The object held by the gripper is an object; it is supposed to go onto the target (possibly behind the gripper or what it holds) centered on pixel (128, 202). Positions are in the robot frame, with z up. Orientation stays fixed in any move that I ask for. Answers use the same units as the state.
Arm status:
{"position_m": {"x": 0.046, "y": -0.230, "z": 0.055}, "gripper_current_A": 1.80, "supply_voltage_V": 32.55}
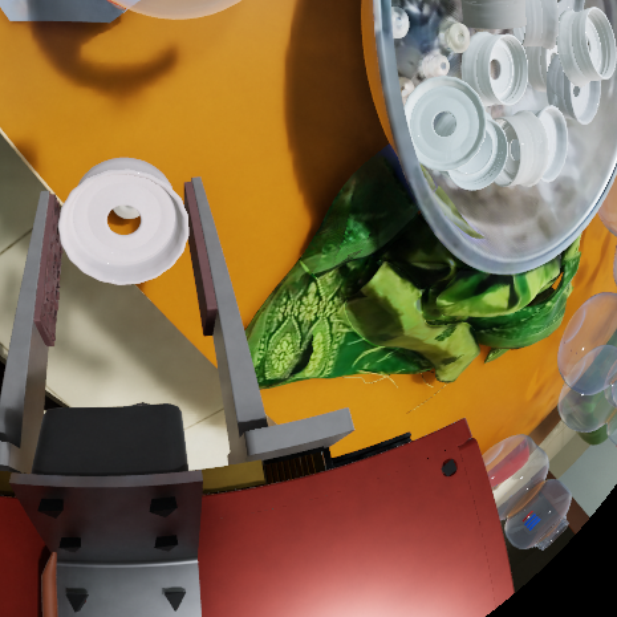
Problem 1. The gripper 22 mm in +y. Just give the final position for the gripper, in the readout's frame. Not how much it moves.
{"x": 0.046, "y": -0.208, "z": 0.055}
